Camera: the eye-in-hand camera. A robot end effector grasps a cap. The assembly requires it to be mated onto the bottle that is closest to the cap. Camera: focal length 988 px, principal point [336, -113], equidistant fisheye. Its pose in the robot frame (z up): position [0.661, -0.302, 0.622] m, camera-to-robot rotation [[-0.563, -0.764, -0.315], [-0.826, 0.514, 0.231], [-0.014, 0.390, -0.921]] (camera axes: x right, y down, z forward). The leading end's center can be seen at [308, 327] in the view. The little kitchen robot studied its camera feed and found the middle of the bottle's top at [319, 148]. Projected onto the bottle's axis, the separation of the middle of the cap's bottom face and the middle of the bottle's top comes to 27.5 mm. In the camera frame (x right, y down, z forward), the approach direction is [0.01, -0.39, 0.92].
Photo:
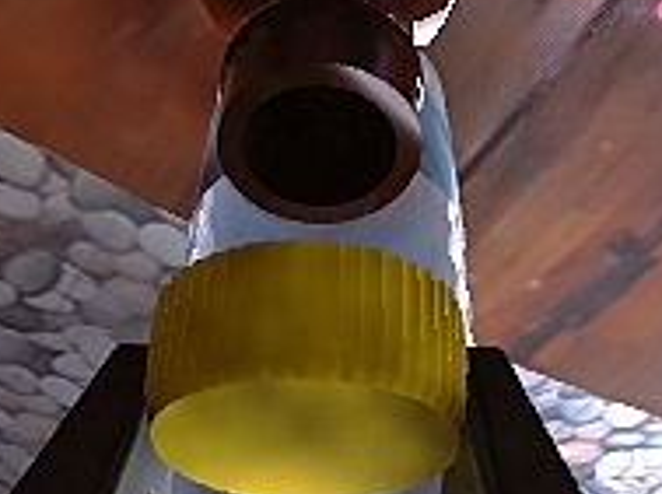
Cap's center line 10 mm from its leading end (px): [306, 413]
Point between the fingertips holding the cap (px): [307, 380]
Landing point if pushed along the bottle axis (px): [316, 161]
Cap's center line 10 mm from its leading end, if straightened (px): [305, 404]

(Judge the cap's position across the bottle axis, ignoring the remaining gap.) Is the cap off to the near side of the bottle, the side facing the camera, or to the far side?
far

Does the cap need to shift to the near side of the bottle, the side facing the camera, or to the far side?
near

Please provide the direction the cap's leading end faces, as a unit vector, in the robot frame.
[0.15, -0.09, -0.98]

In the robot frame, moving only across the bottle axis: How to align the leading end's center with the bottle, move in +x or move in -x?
+x

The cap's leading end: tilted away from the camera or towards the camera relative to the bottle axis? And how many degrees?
10° towards

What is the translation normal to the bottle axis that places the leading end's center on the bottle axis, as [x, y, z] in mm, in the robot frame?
[1.5, -1.4, 0.0]
